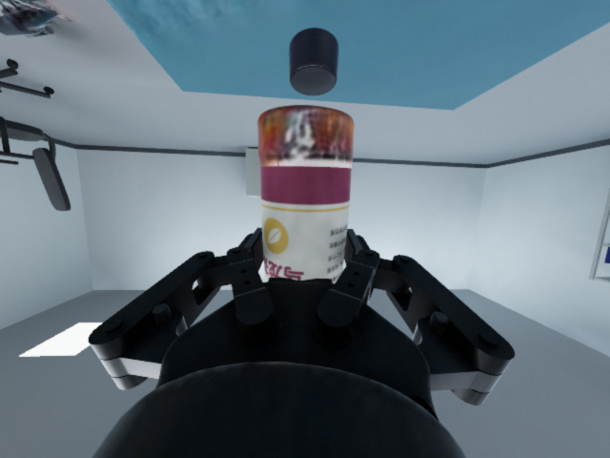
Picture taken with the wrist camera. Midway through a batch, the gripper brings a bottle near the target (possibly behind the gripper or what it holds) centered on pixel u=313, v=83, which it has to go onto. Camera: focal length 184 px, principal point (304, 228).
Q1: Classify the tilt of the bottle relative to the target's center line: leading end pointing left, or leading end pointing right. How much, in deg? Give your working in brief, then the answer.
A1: Leading end at (305, 118)
50 mm back along its center line: (304, 194)
If it were straight, that would be at (303, 195)
The difference has a component of 0.7 px right
At about 1.39 px/mm, that's 0.7 / 1.39 = 0.5 mm
Its tail end leans asin(0.5 / 50) = 1° that way, so its leading end points left
Answer: left, 1°
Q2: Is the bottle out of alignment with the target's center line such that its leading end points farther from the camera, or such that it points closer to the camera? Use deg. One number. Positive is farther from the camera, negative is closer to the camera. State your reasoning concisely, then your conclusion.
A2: If it were straight, the bottle would be seen about 66° from end-on
It's seen about 76° from end-on
Its tail end leans 76 - 66 = 10° farther from the camera, so its leading end points closer to the camera
Answer: -10
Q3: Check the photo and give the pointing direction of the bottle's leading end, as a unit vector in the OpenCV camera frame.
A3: [0.02, -0.96, -0.29]
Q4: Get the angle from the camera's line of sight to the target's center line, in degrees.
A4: 59°
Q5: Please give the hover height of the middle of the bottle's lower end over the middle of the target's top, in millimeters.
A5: 20.4 mm
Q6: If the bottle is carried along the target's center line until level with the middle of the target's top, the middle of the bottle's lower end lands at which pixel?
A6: (306, 84)
